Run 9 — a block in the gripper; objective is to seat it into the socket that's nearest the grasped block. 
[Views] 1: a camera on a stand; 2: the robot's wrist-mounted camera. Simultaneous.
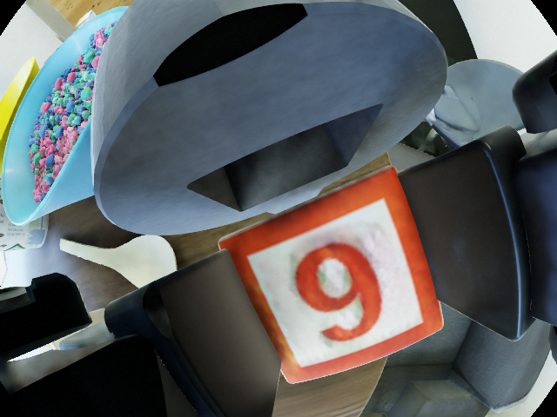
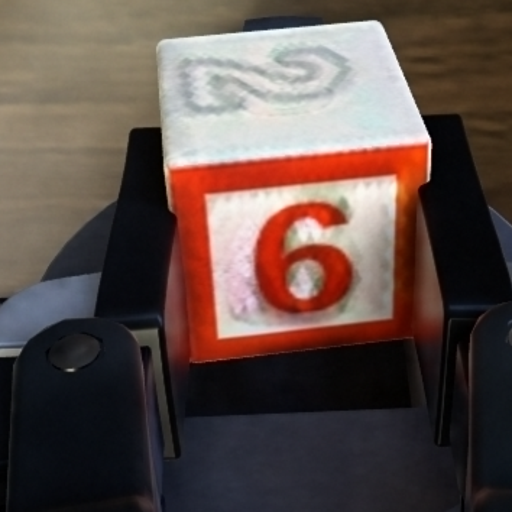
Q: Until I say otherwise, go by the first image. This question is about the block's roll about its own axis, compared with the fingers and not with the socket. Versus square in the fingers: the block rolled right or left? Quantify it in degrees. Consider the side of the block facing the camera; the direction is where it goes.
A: left, 6°
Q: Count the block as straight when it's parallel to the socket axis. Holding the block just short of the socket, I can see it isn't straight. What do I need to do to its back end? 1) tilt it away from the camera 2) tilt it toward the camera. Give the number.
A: 2
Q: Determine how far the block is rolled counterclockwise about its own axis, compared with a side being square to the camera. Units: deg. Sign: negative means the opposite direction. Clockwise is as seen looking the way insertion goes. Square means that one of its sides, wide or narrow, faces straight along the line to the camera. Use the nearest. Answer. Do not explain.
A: +1
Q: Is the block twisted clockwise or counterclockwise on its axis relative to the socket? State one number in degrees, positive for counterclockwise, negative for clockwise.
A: +6
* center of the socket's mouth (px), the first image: [291, 172]
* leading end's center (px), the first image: [306, 203]
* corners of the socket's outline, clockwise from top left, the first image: [181, 185], [385, 102], [346, 167], [241, 212]
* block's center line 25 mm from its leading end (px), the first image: [349, 308]
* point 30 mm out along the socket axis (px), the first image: [347, 302]
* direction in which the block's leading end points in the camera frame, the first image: [-0.39, -0.92, 0.06]
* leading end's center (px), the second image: [291, 276]
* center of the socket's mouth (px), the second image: [292, 313]
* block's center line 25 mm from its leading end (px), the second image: [286, 116]
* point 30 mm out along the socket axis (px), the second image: [287, 142]
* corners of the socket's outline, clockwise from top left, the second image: [177, 231], [403, 224], [429, 410], [162, 417]
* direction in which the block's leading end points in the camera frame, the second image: [0.03, 0.83, 0.56]
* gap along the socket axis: 7.5 mm
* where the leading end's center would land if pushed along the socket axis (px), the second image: [292, 315]
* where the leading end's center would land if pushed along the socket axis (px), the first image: [292, 171]
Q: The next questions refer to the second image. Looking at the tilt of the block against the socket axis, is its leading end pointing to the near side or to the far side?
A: near side
